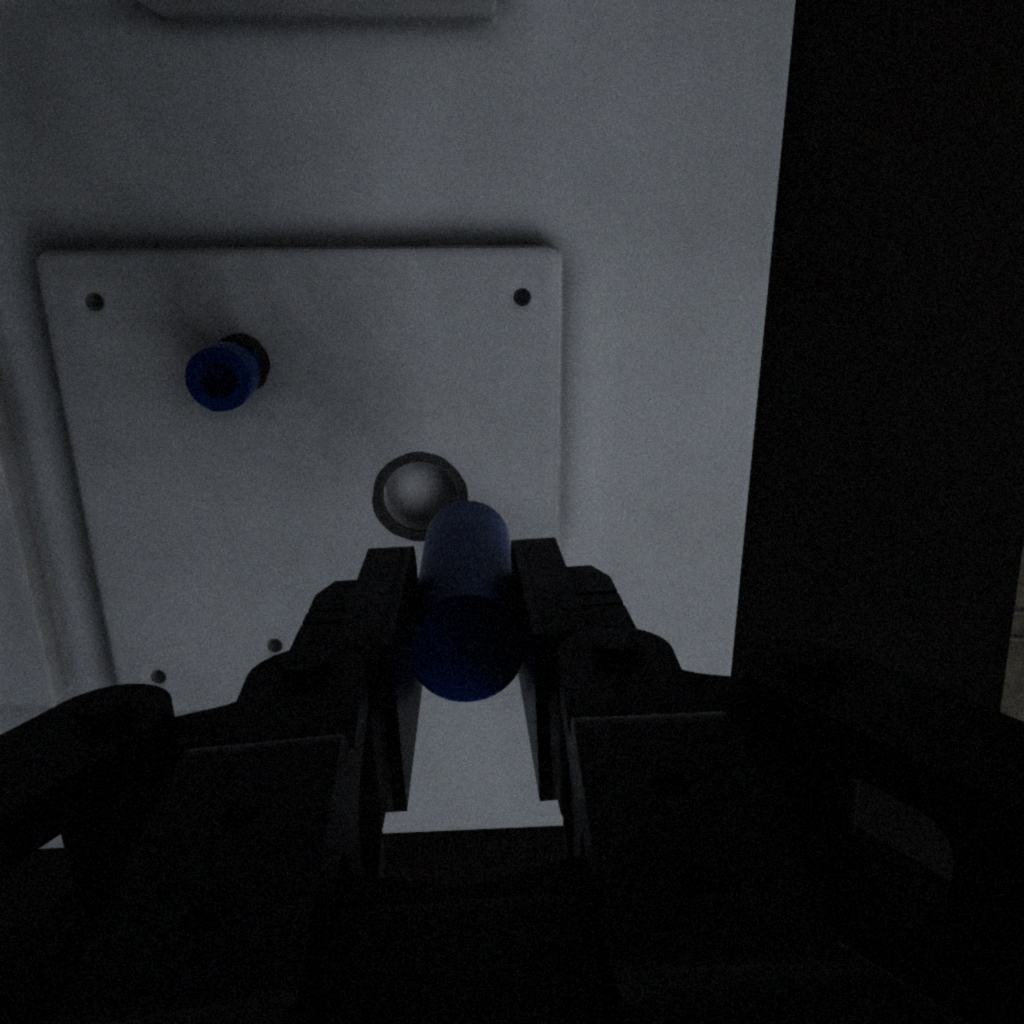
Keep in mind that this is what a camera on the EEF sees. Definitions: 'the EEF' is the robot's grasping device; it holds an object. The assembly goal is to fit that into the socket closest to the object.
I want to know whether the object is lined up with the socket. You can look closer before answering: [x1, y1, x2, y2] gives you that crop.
[300, 340, 640, 680]
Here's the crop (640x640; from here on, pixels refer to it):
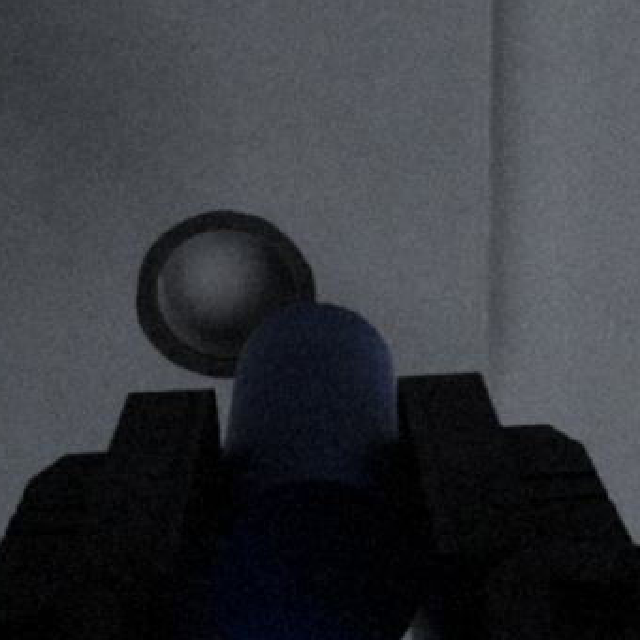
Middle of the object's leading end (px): (315, 376)
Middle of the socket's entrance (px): (226, 295)
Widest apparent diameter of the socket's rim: 140 px
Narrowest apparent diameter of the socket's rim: 130 px
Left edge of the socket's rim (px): (156, 291)
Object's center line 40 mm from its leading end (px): (313, 535)
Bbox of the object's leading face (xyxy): [236, 300, 393, 450]
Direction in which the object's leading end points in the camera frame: [-0.05, -0.28, 0.96]
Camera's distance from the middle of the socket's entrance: 19.4 cm
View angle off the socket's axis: 19°
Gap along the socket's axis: 33.5 mm
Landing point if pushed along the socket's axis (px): (313, 276)
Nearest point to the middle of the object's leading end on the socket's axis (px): (211, 400)
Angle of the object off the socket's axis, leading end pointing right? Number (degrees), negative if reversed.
1
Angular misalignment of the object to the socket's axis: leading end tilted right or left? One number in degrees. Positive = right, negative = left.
1
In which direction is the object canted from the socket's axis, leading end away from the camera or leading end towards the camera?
Away
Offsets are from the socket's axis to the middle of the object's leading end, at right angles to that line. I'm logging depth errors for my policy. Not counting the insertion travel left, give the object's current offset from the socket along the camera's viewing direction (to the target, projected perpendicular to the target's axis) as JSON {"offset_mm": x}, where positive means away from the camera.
{"offset_mm": -3.3}
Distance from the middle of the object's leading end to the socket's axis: 11.1 mm
